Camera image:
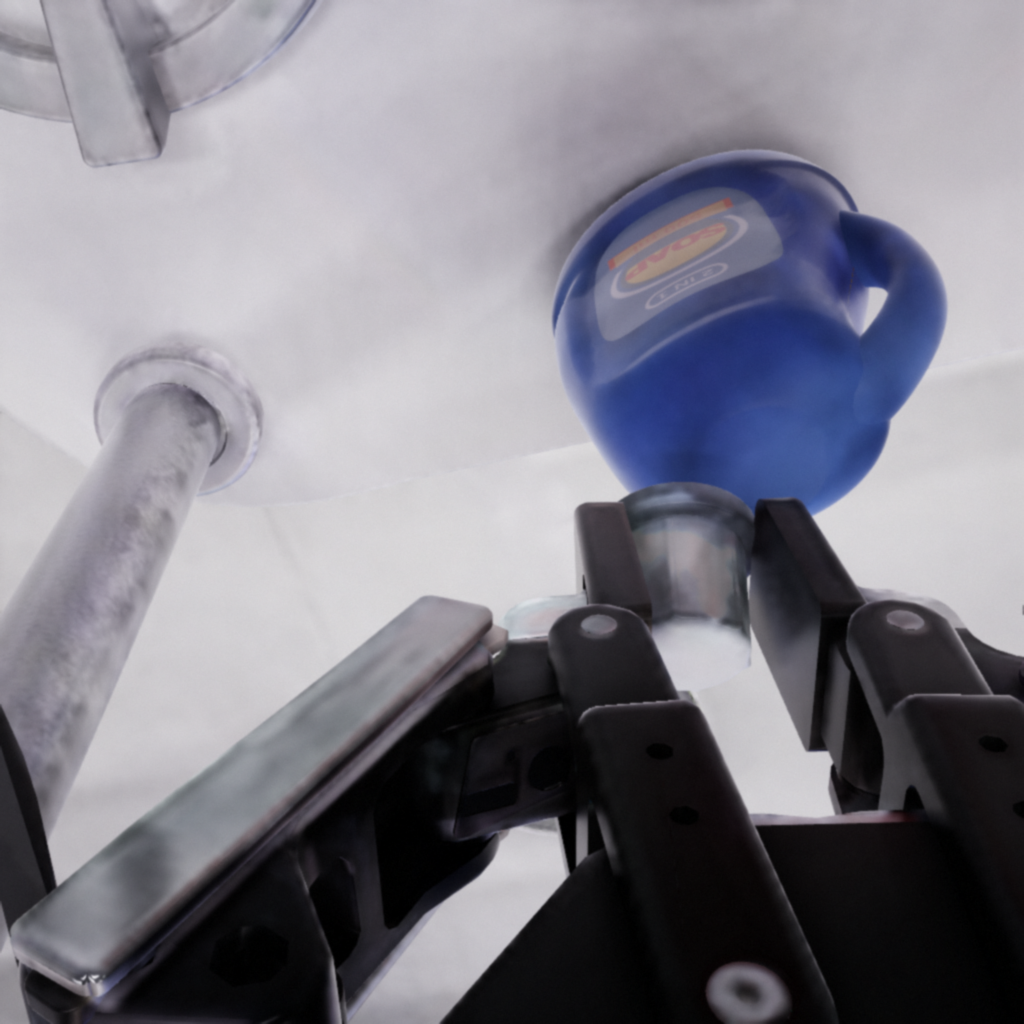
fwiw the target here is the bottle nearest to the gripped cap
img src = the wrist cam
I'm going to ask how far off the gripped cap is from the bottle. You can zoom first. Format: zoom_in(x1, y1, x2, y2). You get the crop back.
zoom_in(394, 170, 1024, 800)
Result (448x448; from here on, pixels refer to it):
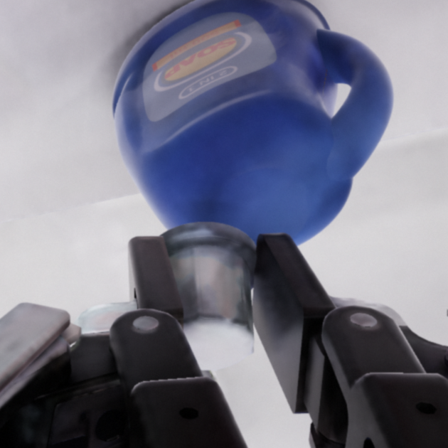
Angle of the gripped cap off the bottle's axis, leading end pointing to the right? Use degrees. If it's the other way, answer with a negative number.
7
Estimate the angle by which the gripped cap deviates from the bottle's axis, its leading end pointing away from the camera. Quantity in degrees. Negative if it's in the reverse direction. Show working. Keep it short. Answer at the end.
Leading end at x=200, y=259
20 mm back along its center line: x=206, y=331
If it were straight, that would be at x=212, y=313
The difference has a component of 17.9 px further from the camera
At about 3.78 px/mm, that's 17.9 / 3.78 = 4.7 mm
Its back end leans asin(4.7 / 20) = 14° that way, so its leading end points nearer to the camera
Final answer: -14
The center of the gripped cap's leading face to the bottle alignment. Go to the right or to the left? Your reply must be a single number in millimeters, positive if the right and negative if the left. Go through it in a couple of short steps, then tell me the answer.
Leading end at x=200, y=259, bottle at x=263, y=211
Gap along the axis ≈ 12.9 mm
Pushed straight on, it lands at x=194, y=230
Its miss has a component of 72.4 px to the left
Scale that way ≈ 4.23 px/mm
Offset = 72.4 / 4.23 = 17.1 mm
Final answer: 17.1
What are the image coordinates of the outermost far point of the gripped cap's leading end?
x=214, y=294
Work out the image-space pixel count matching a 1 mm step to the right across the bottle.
4.3
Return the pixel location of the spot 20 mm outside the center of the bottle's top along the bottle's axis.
x=281, y=257
